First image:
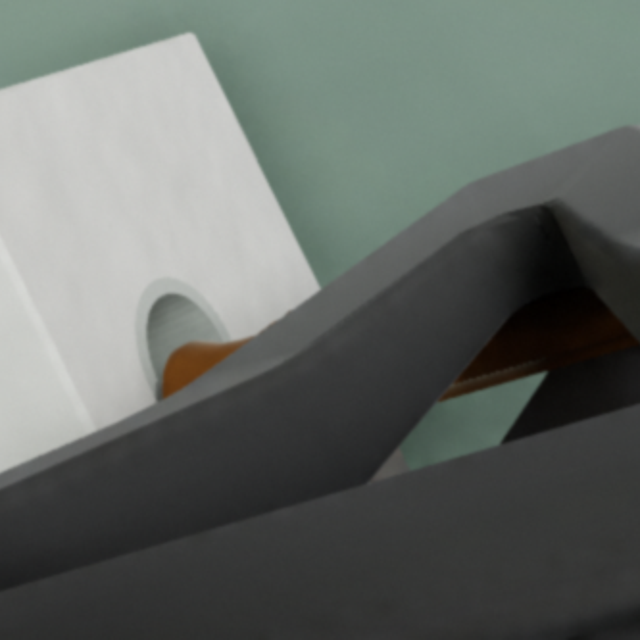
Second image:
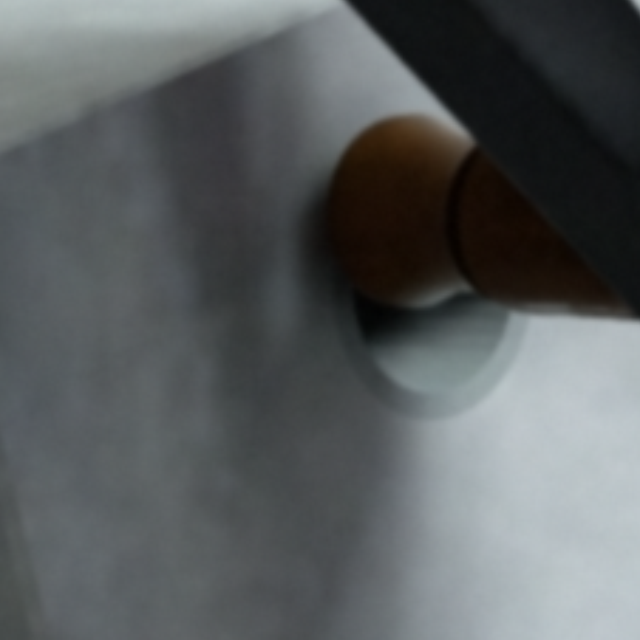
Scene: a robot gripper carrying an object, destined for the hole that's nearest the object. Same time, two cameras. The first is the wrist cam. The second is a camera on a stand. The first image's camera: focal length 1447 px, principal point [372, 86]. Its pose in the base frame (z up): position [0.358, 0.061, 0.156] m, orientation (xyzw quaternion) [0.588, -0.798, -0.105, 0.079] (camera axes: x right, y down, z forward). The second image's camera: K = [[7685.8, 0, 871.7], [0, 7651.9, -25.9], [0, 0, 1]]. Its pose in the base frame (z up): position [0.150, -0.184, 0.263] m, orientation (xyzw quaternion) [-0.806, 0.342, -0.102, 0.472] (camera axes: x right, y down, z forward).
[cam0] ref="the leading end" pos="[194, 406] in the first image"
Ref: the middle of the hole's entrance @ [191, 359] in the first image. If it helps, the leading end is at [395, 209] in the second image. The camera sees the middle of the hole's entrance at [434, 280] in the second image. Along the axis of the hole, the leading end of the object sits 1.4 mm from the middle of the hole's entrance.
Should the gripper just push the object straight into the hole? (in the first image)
No. Tilt the object's rear end 5° toward the top of the picture, pivoting on its leading end. Move the object 3 mm toward the top of the picture and 4 mm away from the viewer. Then guide it straight in.

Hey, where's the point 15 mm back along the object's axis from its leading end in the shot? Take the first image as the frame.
[364, 354]

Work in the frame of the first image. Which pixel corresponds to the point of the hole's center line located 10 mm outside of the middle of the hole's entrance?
[293, 315]

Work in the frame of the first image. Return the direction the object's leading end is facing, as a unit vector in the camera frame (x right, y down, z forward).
[-0.87, 0.33, 0.37]

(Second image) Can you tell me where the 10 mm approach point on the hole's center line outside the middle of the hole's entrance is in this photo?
[577, 286]

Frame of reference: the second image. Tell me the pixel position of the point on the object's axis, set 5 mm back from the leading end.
[460, 213]

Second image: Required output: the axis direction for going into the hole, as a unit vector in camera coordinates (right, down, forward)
[-0.74, 0.00, 0.68]

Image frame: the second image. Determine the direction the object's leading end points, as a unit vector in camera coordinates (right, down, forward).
[-0.68, -0.01, 0.73]

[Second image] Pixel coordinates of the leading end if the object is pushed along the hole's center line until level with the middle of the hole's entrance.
[376, 208]

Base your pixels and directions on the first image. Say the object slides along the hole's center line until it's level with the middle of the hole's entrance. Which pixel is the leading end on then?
[180, 412]

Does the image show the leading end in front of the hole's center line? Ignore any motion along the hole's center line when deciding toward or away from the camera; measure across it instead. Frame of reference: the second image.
yes

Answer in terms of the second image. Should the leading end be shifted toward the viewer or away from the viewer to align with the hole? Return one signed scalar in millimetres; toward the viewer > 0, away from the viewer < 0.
-4
